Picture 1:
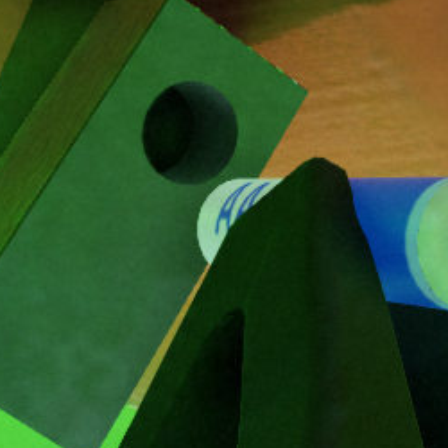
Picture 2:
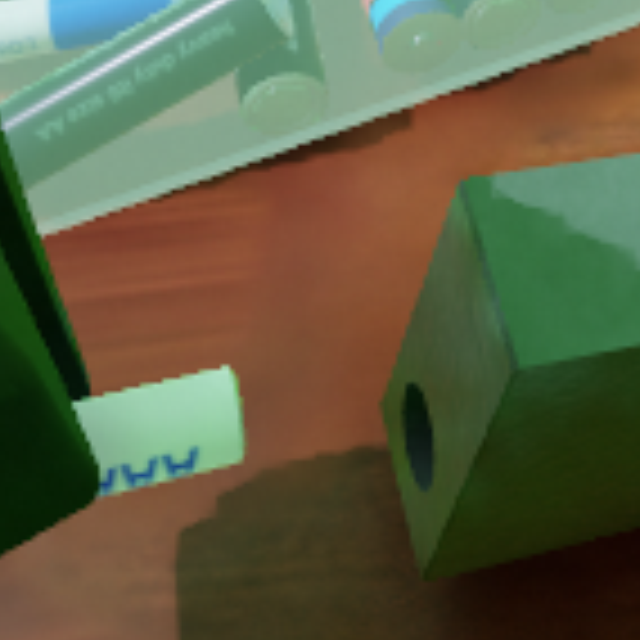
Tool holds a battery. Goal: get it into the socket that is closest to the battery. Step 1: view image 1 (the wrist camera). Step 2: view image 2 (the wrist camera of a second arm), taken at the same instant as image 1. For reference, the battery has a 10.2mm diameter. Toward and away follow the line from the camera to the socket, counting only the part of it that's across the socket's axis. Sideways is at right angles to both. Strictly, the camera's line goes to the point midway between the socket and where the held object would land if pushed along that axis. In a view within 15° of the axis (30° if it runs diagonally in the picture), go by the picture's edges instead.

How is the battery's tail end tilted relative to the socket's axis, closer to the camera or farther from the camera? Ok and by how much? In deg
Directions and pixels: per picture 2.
farther, 5°

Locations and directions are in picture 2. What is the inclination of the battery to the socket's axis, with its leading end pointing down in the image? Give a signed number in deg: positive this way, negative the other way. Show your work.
Leading end at (238, 413)
10 mm back along its center line: (147, 434)
If it were straight, that would be at (147, 430)
The difference has a component of 3.8 px down in the image
At about 9.55 px/mm, that's 3.8 / 9.55 = 0.4 mm
Its tail end leans asin(0.4 / 10) = 2° that way, so its leading end points up in the image
Answer: -2

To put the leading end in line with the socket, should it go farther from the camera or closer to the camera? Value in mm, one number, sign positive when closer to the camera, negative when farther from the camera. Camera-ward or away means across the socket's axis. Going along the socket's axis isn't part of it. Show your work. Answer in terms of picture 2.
Picture 2: leading end at (238, 413), socket at (418, 436)
Picture 1: leading end at (239, 227), socket at (190, 132)
Let g be the gap along the axis, d the offset away from picture 2's camera, and s the offset downward in picture 2
s ≈ -6.5 mm
In picture 2 it looks 19.5 mm out along the axis: 0.96 g + 0.27 d = 19.5
In picture 1 it looks 9.3 mm across the axis (down is positive): -0.63 d - 0.77 s = 9.3
Solving: g = 22.2 mm, d = -6.8 mm
Answer: -6.8

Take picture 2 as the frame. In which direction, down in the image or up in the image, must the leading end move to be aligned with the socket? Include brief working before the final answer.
Leading end at (238, 413), socket at (418, 436)
Gap along the axis ≈ 22.1 mm
Pushed straight in, it lands at (425, 376)
Its miss has a component of 57.4 px up in the image
Scale that way ≈ 8.81 px/mm
Offset = 57.4 / 8.81 = 6.5 mm
Answer: down

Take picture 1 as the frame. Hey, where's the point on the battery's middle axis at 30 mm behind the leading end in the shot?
(381, 237)

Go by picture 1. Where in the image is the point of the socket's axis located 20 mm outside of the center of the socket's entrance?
(251, 140)

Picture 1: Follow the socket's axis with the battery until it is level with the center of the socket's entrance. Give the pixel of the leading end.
(172, 208)

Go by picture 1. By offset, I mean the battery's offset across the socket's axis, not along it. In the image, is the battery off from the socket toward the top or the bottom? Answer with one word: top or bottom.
bottom

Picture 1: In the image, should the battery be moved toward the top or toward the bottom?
Top

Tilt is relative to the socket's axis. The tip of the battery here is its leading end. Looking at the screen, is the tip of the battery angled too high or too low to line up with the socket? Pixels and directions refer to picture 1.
Too low
